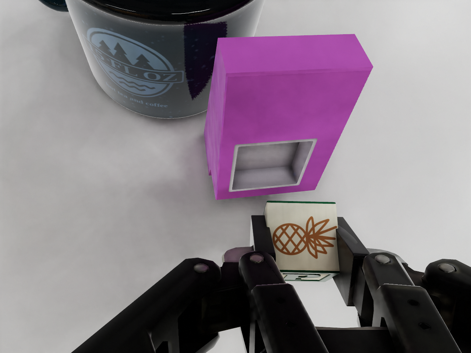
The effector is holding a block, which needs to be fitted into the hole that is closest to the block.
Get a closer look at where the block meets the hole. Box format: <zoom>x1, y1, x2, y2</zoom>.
<zoom>200, 90, 410, 300</zoom>
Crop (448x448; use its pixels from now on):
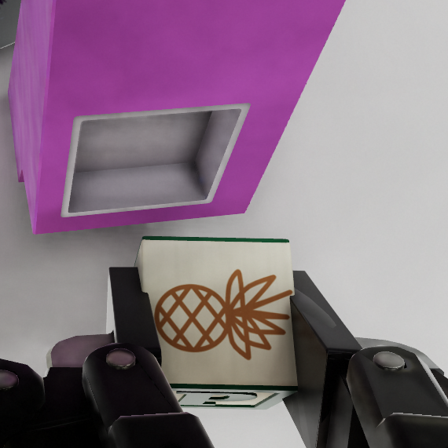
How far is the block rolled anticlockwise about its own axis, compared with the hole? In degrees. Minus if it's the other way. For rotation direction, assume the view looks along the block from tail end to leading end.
5.4
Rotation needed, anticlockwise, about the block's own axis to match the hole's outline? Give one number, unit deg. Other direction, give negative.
-5.4
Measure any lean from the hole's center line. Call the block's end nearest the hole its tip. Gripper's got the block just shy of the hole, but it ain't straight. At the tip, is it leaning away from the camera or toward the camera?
Toward
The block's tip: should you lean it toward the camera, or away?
away
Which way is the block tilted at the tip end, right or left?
Right
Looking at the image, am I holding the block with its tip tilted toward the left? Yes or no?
No
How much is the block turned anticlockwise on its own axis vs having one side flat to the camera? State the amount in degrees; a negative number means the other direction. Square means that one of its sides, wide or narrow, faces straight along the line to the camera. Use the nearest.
-9.7
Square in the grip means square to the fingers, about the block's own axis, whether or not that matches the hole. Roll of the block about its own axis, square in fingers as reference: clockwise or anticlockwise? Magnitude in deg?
0.3° anticlockwise
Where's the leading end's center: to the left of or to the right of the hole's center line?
Right
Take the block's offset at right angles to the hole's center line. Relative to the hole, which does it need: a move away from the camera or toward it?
toward
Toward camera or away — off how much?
11 mm away from the camera.
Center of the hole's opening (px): (149, 164)
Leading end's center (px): (204, 258)
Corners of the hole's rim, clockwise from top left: (81, 120), (242, 108), (206, 199), (67, 213)
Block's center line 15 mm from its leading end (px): (207, 328)
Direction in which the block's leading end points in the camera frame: [0.02, -0.93, 0.38]
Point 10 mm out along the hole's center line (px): (160, 201)
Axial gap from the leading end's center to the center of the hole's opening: 20 mm
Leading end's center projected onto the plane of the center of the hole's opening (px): (181, 181)
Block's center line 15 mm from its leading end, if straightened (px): (223, 322)
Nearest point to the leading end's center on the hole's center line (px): (171, 243)
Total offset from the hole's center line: 12 mm
